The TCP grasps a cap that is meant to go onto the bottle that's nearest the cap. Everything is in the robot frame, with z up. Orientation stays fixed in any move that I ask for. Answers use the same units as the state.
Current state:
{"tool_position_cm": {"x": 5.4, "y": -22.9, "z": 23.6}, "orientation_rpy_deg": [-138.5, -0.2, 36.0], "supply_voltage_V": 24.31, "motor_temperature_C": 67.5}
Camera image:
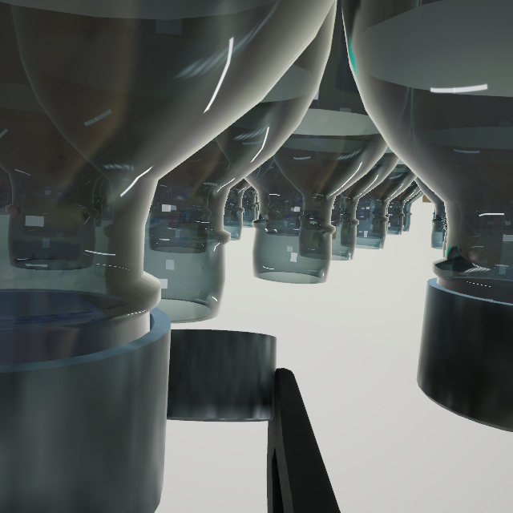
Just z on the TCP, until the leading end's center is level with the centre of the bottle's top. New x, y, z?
{"x": 5.4, "y": -22.9, "z": 23.1}

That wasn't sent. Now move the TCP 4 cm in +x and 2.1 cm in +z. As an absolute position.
{"x": 9.4, "y": -22.9, "z": 25.7}

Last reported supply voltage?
24.31 V
